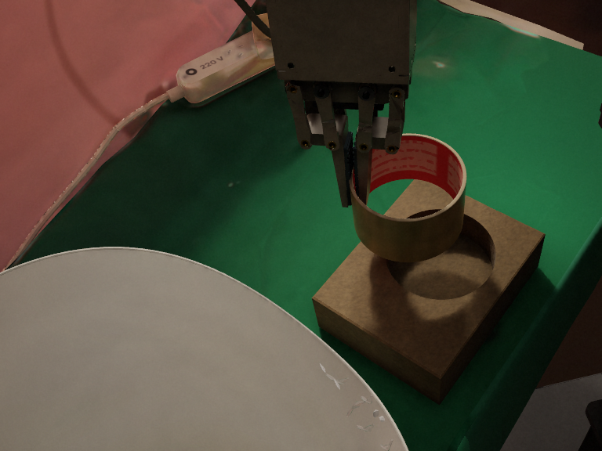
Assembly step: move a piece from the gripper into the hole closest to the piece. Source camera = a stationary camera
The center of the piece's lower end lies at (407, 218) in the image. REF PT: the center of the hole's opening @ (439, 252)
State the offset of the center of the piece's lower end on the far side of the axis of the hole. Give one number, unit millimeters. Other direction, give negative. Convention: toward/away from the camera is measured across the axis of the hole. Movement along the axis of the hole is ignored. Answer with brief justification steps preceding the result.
Bottom at (407, 218), hole at (439, 252)
Gap along the axis ≈ 31.5 mm
Pushed straight in, it lands at (408, 241)
Its miss has a component of 10.5 px away from the camera
Scale that way ≈ 1.07 px/mm
Offset = 10.5 / 1.07 = 9.8 mm
Final answer: 9.8
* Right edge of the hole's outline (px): (495, 252)
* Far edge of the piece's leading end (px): (408, 176)
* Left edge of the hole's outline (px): (385, 252)
